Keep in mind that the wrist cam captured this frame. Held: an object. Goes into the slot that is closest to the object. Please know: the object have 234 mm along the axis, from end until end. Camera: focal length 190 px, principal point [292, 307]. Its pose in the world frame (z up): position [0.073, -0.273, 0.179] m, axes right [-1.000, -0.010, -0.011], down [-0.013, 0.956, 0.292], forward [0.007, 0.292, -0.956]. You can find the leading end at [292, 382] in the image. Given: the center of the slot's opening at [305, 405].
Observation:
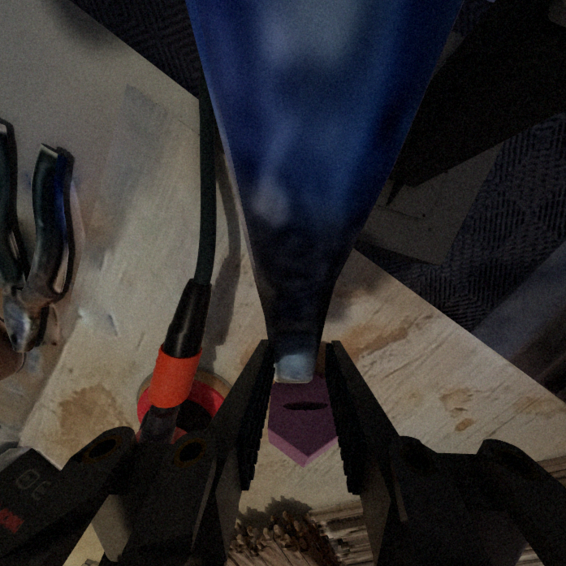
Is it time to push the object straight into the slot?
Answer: No. Tilt the object's rear end 9 degrees away from the camera, pivoting on its leading end. Shift the object 12 mm right and 10 mm toward the camera. Then guide it straight in.

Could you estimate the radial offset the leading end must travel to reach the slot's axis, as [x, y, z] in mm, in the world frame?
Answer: [-9.9, 5.5, 11.1]

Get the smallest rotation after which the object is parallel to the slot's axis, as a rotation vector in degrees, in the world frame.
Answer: [9, -1, -1]

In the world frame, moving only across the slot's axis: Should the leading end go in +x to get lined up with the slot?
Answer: No

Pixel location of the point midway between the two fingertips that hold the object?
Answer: [300, 359]

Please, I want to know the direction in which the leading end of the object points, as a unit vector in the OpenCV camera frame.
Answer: [-0.04, 0.64, 0.77]

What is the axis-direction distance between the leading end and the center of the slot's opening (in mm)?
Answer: 9

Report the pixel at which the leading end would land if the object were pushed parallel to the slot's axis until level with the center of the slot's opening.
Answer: [292, 388]

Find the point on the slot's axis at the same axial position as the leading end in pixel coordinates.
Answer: [307, 400]

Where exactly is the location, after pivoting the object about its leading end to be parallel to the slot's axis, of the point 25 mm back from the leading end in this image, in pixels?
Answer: [294, 363]
